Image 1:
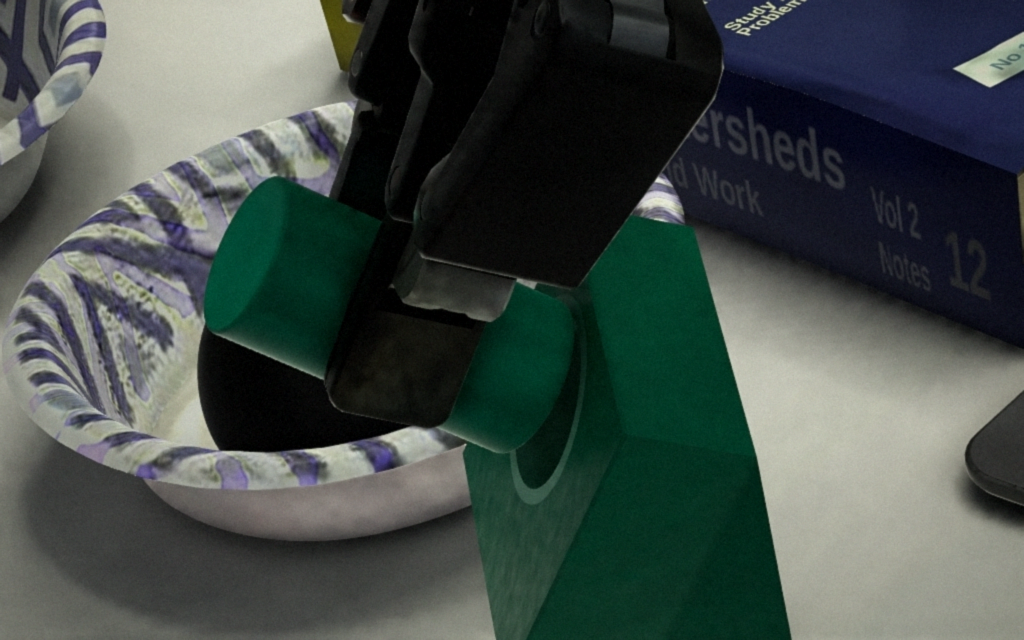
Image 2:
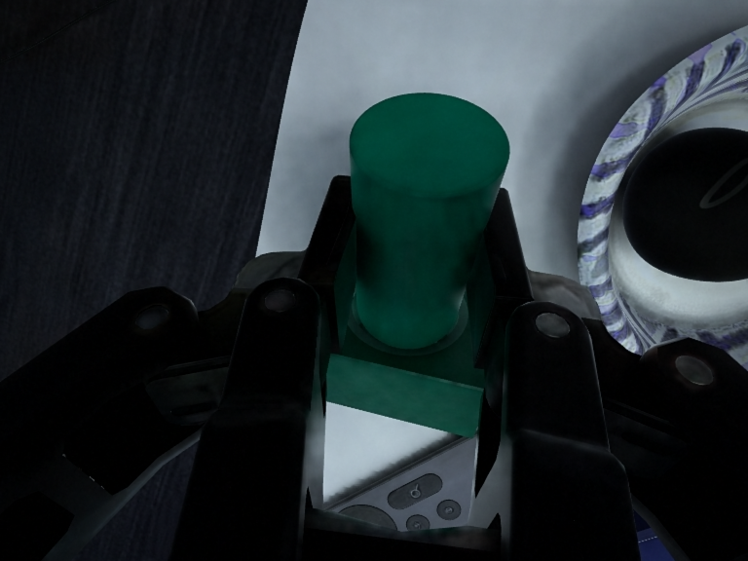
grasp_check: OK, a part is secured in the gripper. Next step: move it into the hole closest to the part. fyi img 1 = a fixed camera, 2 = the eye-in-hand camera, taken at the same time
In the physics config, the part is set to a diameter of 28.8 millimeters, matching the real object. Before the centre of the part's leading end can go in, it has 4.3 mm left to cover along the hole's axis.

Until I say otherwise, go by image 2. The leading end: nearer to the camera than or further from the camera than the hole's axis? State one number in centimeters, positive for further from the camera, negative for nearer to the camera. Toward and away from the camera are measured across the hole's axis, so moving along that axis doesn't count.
-0.3
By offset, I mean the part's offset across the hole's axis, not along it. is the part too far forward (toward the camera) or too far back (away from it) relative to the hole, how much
too far forward, 3 mm
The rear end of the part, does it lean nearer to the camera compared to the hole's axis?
Yes
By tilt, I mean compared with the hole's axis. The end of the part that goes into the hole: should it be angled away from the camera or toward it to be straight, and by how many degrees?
Toward the camera, 13.8°
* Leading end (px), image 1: [530, 377]
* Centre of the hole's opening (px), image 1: [547, 399]
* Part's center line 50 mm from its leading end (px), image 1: [283, 270]
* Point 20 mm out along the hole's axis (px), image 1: [440, 380]
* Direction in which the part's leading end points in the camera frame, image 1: [0.84, 0.37, 0.40]
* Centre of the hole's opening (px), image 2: [405, 305]
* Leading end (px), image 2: [406, 304]
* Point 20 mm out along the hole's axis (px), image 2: [411, 254]
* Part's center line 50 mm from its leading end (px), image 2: [425, 171]
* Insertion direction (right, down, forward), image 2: [-0.03, 0.74, 0.67]
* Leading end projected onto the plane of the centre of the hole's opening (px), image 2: [405, 314]
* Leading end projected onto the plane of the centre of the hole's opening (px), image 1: [553, 381]
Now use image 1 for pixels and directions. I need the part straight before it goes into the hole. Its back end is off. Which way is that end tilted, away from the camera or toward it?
Toward the camera.
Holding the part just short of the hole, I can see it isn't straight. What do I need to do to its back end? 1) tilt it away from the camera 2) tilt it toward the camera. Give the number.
1
